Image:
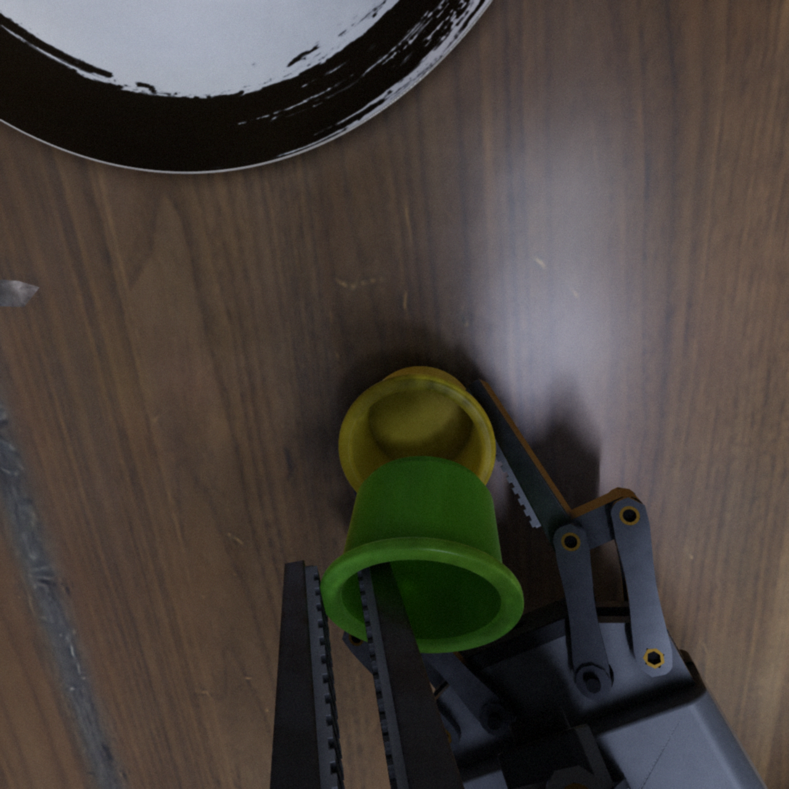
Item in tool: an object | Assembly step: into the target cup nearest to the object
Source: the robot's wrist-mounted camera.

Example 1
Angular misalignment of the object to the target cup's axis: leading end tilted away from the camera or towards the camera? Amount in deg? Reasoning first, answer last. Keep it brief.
If it were straight, the object would be seen about 29° from end-on
It's seen about 51° from end-on
Its rear end leans 51 - 29 = 22° away from the camera, so its leading end points towards the camera
Answer: towards, 22 degrees

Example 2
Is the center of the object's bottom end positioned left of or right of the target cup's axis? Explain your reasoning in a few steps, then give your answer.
Leading end at (424, 497), target cup at (415, 452)
Gap along the axis ≈ 31.5 mm
Pushed straight in, it lands at (426, 452)
Its miss has a component of 11.3 px right
Scale that way ≈ 2.89 px/mm
Offset = 11.3 / 2.89 = 3.9 mm
Answer: right

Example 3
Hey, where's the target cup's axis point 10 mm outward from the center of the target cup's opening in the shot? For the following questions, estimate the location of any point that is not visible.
(414, 464)

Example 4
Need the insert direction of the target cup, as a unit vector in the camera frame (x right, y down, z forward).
[0.08, -0.32, 0.94]

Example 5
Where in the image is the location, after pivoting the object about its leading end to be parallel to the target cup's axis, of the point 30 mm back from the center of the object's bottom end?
(420, 558)

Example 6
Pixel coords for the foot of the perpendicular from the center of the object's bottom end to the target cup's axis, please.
(411, 496)
